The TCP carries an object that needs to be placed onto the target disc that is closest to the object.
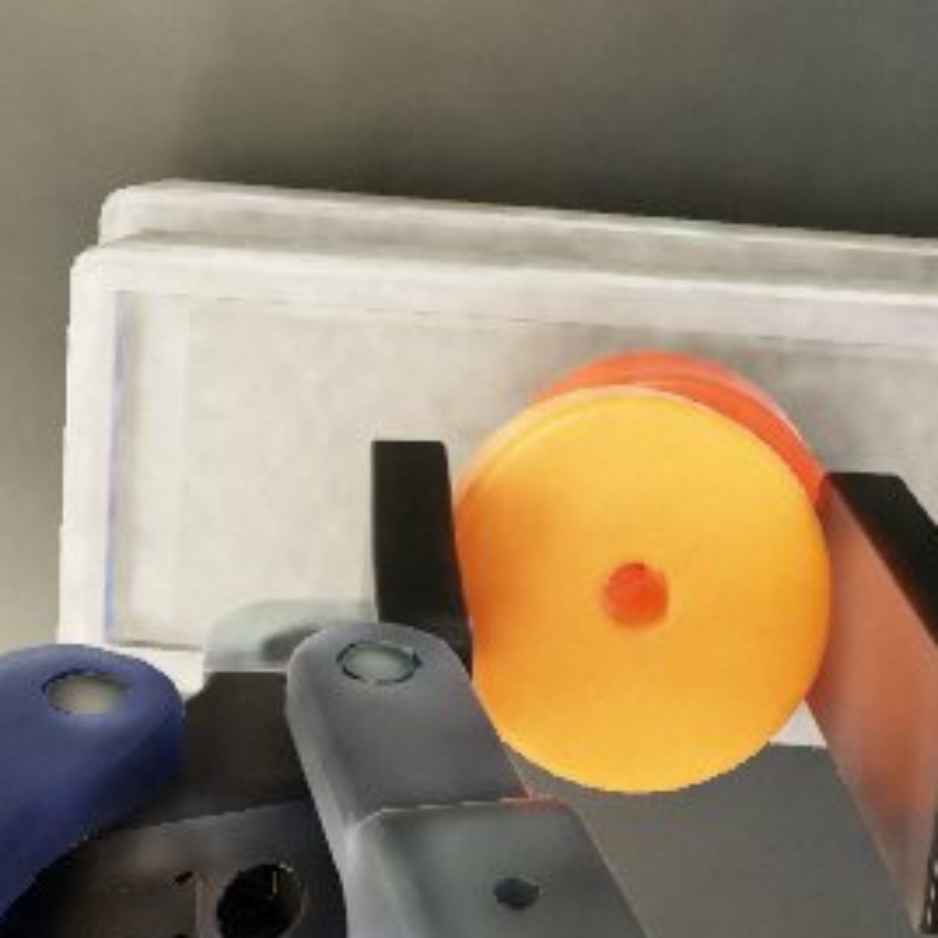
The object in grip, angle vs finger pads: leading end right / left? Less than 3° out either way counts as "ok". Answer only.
ok

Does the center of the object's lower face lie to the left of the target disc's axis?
Yes

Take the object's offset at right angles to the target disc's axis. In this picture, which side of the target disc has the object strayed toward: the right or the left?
It has strayed toward the left.

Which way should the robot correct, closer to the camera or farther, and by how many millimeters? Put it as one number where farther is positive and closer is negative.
+2.4 mm

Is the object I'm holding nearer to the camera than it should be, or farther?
It's nearer than it should be.

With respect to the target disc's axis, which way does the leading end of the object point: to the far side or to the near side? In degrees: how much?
8.2° to the far side

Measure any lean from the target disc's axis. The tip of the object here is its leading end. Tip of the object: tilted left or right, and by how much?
Left by 7.2°

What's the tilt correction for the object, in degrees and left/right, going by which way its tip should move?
7.2° right

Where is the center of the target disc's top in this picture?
(660, 546)

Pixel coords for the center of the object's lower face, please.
(617, 570)

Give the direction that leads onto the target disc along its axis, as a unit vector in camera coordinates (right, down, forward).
[0.09, -0.13, 0.99]

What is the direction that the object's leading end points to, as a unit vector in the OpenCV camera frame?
[0.00, 0.03, 1.00]

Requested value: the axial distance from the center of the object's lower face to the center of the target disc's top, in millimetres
11.0

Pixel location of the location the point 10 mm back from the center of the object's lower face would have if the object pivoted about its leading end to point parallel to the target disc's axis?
(624, 610)

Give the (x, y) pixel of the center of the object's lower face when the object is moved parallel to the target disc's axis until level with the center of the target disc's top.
(610, 531)

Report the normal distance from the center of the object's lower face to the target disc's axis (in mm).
5.1
